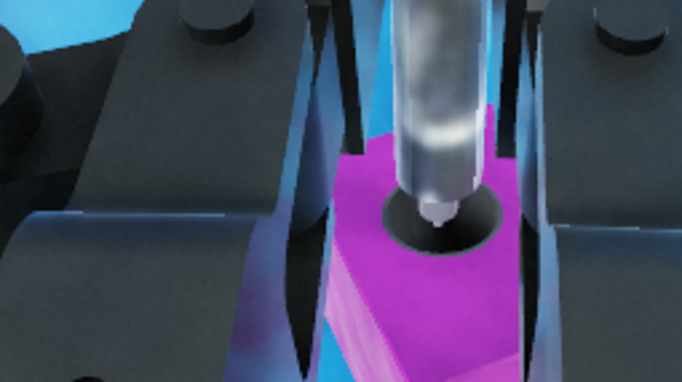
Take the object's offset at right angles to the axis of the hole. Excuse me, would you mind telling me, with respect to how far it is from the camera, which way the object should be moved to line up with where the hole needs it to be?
Farther from the camera
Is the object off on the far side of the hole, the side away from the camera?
No
